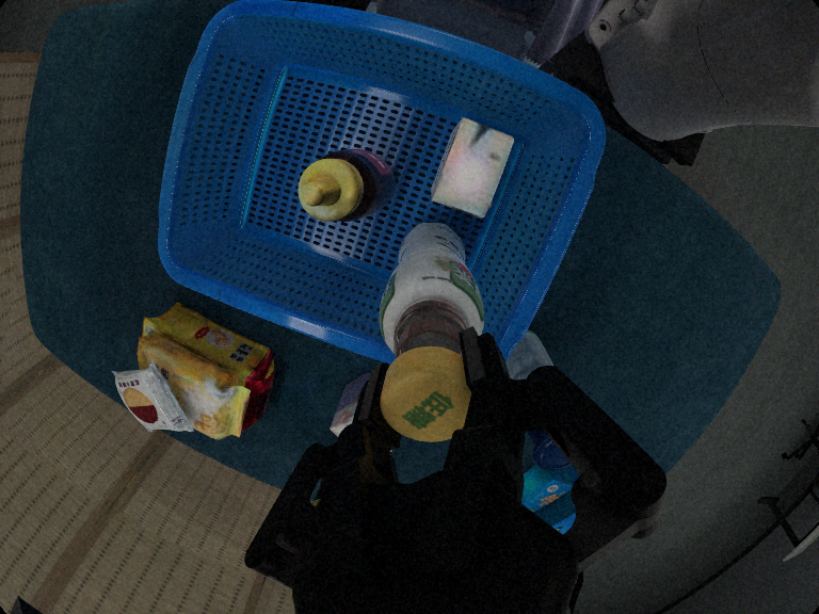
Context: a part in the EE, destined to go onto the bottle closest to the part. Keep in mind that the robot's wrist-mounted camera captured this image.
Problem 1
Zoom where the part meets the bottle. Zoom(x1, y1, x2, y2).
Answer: zoom(340, 270, 510, 440)
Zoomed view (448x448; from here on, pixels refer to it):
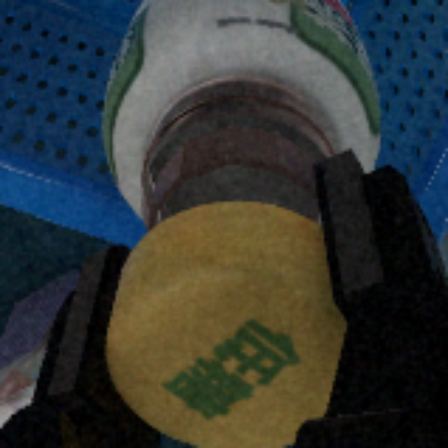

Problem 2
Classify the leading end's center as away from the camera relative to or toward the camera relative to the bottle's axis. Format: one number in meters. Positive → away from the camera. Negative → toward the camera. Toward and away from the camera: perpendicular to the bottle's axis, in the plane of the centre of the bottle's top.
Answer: +0.0006

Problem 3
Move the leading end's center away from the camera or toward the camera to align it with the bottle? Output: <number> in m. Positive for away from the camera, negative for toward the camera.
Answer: -0.0006

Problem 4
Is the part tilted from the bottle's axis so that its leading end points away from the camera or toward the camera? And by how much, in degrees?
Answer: toward, 2.6 degrees

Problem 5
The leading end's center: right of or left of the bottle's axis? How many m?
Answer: right, 0.0002 m

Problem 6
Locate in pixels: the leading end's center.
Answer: [240, 302]

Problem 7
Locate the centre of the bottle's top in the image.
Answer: [240, 241]

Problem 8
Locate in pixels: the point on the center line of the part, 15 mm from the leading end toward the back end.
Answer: [235, 362]

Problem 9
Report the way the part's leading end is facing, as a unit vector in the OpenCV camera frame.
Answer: [0.10, -0.43, 0.90]

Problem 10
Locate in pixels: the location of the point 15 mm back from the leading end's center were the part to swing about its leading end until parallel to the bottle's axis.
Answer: [239, 359]

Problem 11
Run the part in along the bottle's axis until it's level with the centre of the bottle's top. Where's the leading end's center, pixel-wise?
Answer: [241, 244]
